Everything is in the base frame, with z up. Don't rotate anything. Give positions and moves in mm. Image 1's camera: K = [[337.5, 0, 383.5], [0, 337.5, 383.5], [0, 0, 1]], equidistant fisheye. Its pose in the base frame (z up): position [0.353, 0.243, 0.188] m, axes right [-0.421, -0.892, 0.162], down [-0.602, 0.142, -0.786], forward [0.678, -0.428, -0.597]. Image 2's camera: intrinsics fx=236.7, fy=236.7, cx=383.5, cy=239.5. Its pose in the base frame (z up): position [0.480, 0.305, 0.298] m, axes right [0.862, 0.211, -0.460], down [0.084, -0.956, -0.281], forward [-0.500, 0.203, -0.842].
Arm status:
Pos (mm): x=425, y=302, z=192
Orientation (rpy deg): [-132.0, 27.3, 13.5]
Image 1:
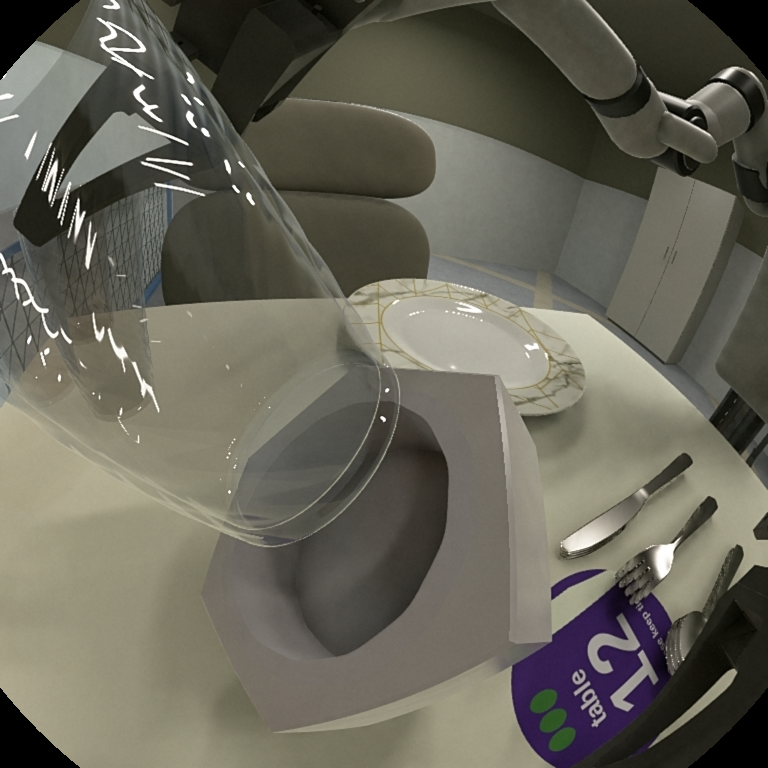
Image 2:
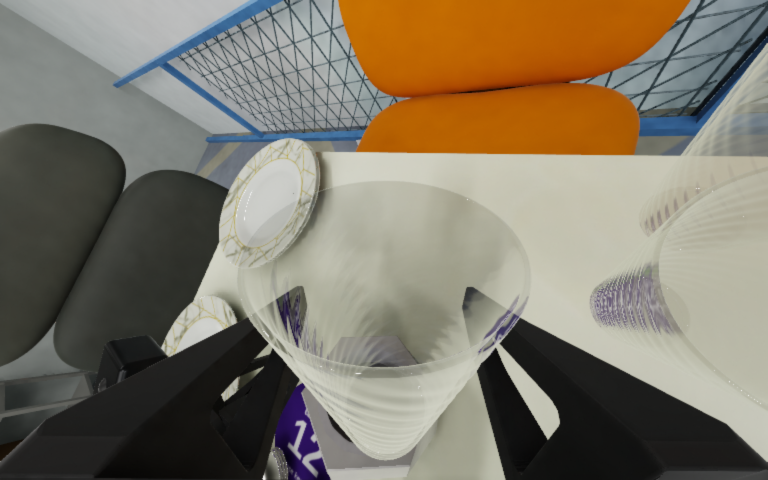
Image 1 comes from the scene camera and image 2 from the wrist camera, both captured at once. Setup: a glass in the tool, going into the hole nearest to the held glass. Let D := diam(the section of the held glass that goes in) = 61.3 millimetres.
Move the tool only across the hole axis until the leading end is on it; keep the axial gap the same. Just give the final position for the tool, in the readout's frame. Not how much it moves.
x=409, y=309, z=191

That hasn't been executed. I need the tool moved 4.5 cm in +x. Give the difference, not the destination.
x=45, y=0, z=0

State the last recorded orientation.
[-132.0, 27.3, 13.5]
